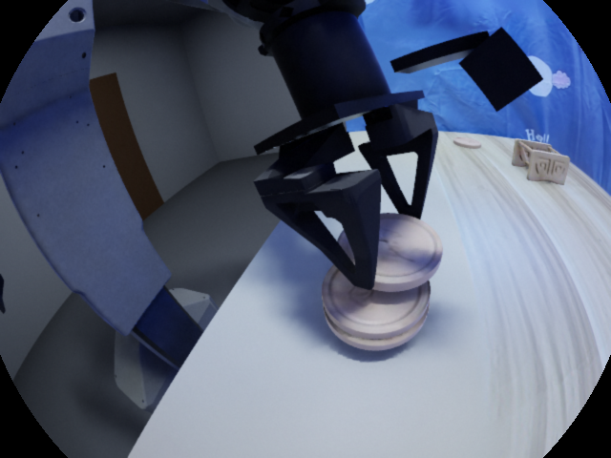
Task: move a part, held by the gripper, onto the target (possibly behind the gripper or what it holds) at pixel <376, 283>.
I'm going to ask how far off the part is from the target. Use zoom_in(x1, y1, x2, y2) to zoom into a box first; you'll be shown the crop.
zoom_in(290, 150, 490, 350)
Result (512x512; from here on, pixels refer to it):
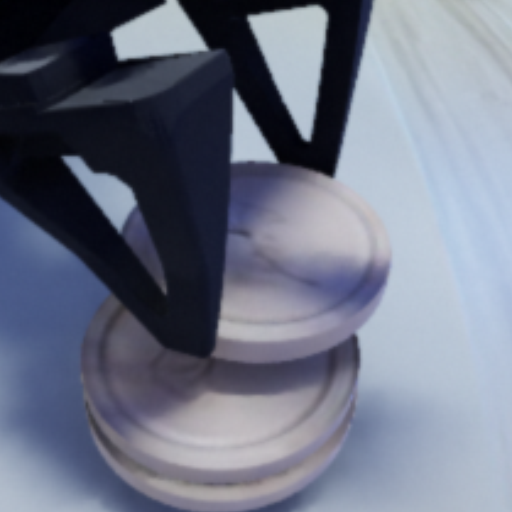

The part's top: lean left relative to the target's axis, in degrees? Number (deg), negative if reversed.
0

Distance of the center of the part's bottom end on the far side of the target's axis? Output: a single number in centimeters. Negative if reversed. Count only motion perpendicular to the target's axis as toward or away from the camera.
+2.35

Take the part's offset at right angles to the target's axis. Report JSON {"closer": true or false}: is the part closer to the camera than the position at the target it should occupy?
{"closer": false}

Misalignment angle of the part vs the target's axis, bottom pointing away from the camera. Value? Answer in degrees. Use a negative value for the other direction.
-1
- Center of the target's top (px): (221,342)
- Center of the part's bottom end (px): (254,257)
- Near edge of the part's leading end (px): (251,364)
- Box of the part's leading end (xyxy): [120, 181, 386, 364]
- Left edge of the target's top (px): (82,334)
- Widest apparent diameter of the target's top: 282 px
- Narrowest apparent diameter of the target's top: 218 px
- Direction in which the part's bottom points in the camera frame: [0.19, 0.81, 0.56]
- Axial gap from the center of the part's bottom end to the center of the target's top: 1.08 cm
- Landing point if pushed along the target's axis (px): (253,284)
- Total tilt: 1°
